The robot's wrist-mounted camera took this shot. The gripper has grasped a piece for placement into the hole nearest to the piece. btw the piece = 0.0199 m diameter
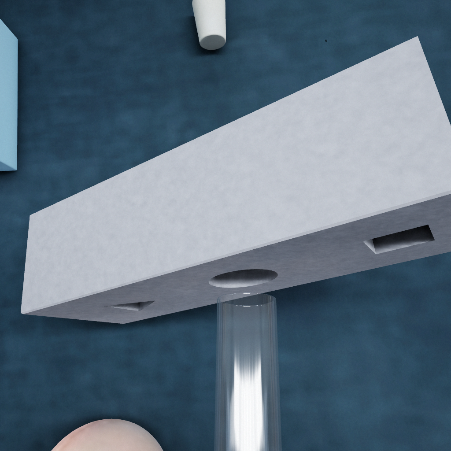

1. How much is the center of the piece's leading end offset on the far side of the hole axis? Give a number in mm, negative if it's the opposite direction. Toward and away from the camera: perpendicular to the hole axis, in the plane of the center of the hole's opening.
0
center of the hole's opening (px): [243, 279]
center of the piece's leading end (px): [246, 299]
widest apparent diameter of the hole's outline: 69 px
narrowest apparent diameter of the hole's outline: 17 px
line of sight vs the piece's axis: 77°
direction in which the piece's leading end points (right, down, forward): [0.01, -0.92, 0.40]
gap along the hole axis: 7 mm
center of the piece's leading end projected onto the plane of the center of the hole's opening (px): [244, 279]
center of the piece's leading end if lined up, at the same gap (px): [245, 299]
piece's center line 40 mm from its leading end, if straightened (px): [262, 430]
